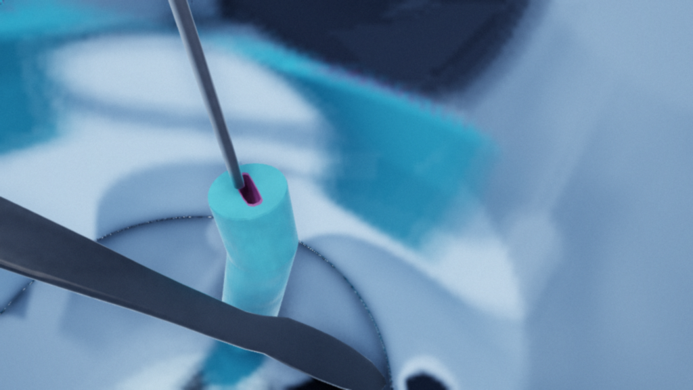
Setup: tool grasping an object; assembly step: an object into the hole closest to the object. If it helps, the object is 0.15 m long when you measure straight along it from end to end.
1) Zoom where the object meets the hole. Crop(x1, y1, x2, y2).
crop(140, 10, 330, 200)
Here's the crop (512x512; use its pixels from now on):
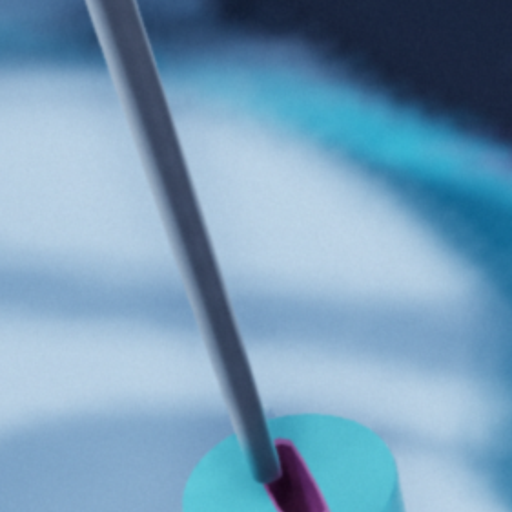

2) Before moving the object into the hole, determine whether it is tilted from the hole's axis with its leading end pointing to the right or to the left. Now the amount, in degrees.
Right, 1 deg

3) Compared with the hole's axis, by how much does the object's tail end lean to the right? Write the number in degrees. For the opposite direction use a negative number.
-1

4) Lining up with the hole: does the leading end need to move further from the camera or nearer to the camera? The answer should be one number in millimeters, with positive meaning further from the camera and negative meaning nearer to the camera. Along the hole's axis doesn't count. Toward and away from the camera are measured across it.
-2.0

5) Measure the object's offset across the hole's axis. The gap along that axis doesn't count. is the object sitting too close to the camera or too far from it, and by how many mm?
too far from the camera, 2.0 mm

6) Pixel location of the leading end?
(264, 470)

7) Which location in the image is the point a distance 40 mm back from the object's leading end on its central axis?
(133, 73)

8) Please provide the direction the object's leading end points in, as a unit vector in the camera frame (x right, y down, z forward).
[0.07, 0.71, 0.70]

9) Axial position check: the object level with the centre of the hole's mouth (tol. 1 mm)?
Yes

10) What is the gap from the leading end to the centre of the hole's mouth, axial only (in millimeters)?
0.7 mm

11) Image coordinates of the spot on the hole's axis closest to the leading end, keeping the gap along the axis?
(288, 478)

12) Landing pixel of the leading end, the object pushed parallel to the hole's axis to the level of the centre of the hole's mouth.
(265, 475)

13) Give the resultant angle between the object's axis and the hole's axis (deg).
1 deg

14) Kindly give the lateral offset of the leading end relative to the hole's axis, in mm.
2.8 mm
